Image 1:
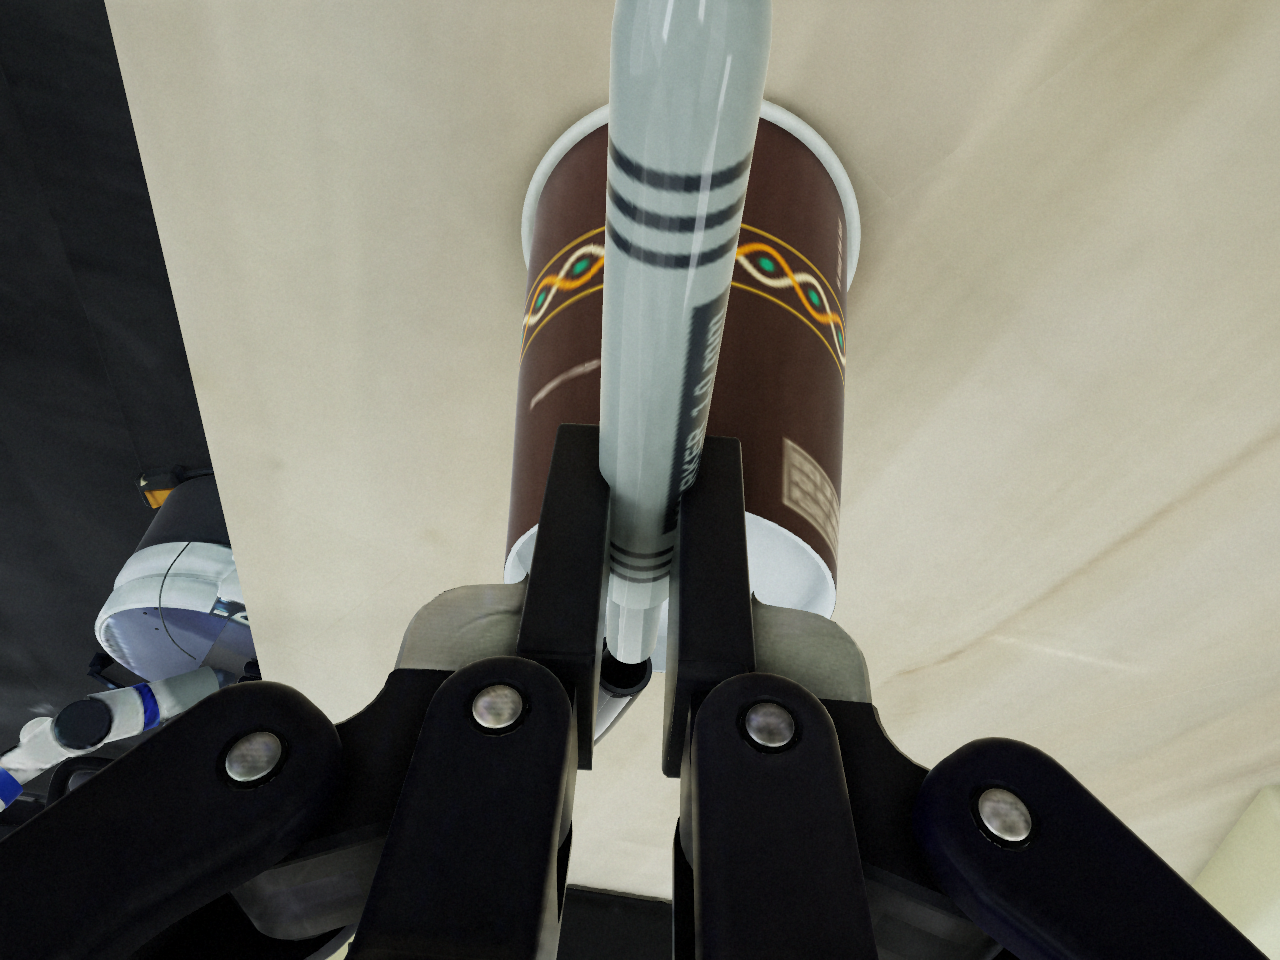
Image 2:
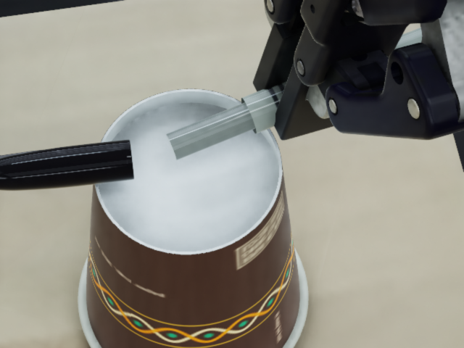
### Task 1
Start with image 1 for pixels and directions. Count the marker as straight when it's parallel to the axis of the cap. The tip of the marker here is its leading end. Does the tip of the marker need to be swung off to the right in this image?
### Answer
No.
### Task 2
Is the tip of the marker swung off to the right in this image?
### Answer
Yes.
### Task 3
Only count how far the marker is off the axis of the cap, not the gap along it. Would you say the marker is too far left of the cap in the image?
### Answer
Yes
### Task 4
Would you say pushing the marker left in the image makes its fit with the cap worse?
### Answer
Yes
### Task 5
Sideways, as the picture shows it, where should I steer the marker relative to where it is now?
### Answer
Further right
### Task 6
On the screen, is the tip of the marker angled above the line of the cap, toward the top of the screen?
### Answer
Yes
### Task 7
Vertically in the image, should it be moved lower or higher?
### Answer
Higher
